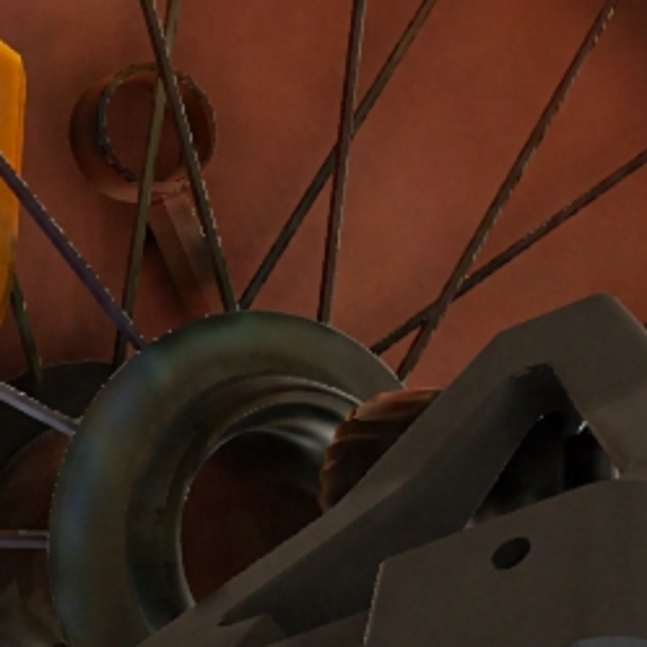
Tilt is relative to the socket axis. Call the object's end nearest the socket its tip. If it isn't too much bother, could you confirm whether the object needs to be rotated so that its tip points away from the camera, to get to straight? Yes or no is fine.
Yes

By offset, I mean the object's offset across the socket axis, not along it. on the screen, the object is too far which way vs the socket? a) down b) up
b

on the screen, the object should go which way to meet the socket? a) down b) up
a

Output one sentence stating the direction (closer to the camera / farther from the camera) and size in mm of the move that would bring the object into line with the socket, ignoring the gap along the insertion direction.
Move it 7.4 mm farther from the camera.

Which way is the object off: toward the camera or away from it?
Toward the camera, 7.4 mm.
